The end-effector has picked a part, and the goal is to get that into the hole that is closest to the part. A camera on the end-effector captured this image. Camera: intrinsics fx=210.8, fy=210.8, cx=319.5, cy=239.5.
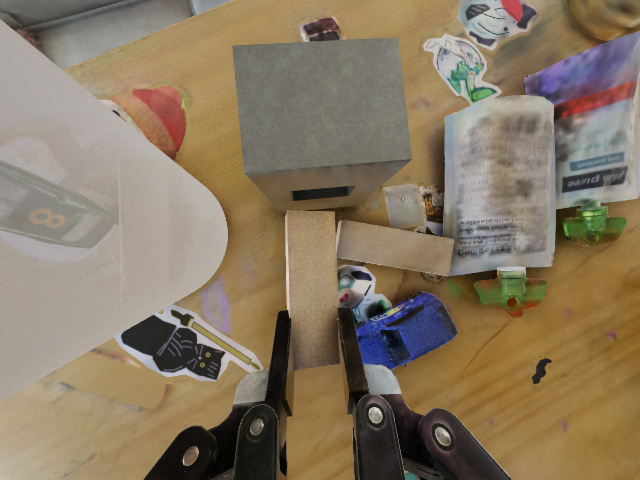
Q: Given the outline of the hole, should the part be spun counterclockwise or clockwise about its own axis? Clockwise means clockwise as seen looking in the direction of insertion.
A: Counterclockwise
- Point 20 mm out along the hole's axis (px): (326, 233)
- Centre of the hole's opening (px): (322, 193)
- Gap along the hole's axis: 8.1 mm
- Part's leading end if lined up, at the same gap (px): (323, 209)
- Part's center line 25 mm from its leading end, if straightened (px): (313, 260)
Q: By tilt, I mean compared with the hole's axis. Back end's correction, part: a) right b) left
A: a
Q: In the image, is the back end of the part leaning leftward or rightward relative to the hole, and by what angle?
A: Leftward, 4°
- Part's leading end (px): (309, 213)
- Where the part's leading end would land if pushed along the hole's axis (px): (307, 198)
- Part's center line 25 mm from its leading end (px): (310, 260)
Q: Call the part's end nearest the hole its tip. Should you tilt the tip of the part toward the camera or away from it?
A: toward
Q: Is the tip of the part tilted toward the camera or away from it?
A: away
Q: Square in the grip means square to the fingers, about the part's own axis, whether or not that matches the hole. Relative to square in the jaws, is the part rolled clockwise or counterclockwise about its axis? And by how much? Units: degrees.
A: 12 degrees clockwise
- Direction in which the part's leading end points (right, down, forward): [-0.04, -1.00, 0.09]
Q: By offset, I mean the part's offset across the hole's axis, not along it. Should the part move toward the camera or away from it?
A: toward
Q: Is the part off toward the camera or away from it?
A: away
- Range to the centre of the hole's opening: 10.8 cm
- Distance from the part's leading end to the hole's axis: 11.0 mm
